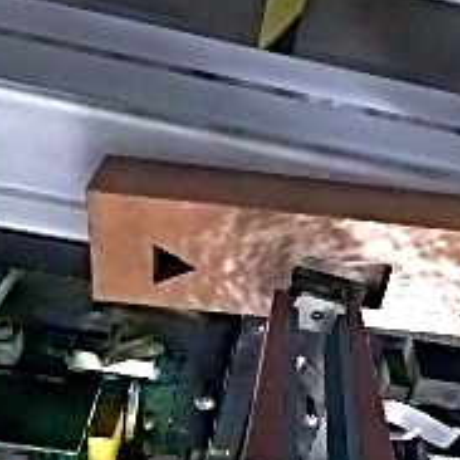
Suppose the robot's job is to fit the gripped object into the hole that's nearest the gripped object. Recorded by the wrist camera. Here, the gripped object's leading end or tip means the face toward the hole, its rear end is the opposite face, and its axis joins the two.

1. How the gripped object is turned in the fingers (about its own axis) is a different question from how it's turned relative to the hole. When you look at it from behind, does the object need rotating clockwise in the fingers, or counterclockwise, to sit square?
counterclockwise
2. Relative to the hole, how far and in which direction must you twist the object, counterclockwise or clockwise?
Twist it 9.3° counterclockwise.
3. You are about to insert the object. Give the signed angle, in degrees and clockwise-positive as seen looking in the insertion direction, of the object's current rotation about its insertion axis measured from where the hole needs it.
+9.3°
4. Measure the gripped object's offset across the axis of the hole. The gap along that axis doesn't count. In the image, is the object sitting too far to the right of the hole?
No
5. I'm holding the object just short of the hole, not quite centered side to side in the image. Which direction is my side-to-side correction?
Rightward.
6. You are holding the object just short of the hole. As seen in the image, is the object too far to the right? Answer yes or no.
No
